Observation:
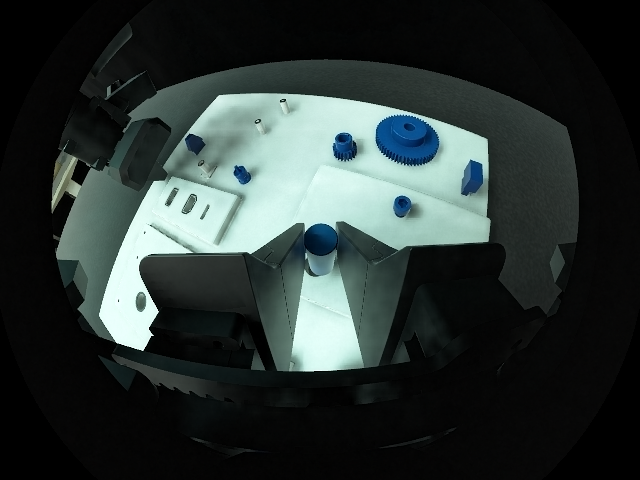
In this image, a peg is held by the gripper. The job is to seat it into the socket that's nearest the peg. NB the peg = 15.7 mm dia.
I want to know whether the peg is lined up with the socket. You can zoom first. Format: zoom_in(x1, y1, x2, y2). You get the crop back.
zoom_in(280, 220, 380, 320)
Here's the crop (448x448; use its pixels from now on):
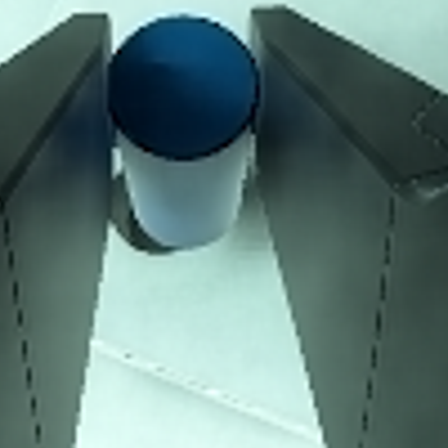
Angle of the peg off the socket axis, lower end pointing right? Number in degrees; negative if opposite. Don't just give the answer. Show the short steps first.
Lower end at (186, 197)
30 mm back along its center line: (184, 138)
If it were straight, that would be at (146, 141)
The difference has a component of 37.8 px right
At about 8.3 px/mm, that's 37.8 / 8.3 = 4.6 mm
Its top leans asin(4.6 / 30) = 9° that way, so its lower end points left
Final answer: -9
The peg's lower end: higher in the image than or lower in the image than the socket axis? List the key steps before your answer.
Lower end at (186, 197), socket at (161, 200)
Gap along the axis ≈ 7.9 mm
Pushed straight in, it lands at (194, 209)
Its miss has a component of 9.5 px toward the bottom of the picture
Scale that way ≈ 6.28 px/mm
Offset = 9.5 / 6.28 = 1.5 mm
Final answer: lower
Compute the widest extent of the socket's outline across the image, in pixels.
108
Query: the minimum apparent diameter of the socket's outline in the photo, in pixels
102
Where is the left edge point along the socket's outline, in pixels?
(108, 202)
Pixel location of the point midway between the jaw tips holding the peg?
(170, 56)
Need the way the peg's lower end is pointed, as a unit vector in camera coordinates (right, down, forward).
[0.01, 0.33, 0.94]
